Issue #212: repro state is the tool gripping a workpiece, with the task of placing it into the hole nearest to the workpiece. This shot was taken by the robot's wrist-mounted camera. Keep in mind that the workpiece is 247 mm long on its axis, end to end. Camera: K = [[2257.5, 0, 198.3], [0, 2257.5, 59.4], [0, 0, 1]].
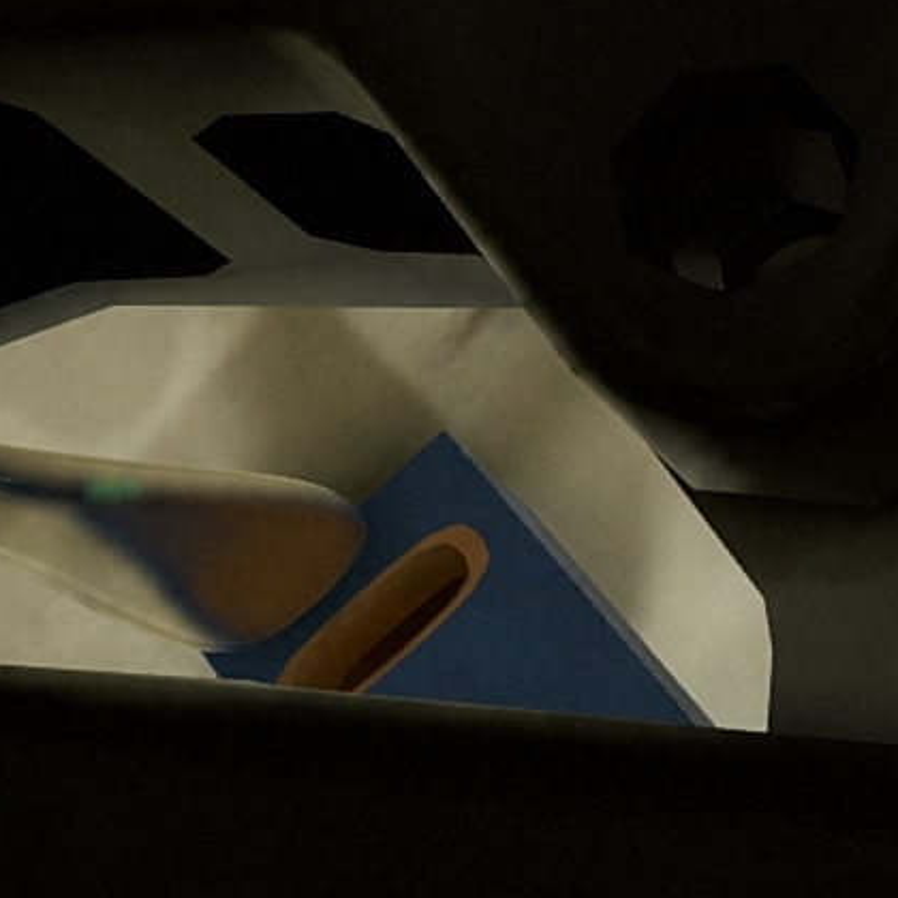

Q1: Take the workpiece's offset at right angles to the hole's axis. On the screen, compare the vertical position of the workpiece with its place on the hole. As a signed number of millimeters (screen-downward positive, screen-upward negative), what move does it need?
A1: +5.0 mm
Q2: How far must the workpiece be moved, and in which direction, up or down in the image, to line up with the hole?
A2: 5.0 mm down
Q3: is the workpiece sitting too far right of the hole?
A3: no
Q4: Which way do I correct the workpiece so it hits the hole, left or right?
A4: right
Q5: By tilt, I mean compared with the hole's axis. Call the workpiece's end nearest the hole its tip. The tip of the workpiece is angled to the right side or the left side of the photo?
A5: It is angled to the right side.
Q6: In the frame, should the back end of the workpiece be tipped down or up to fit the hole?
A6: up
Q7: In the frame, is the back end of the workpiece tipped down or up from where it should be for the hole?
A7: down
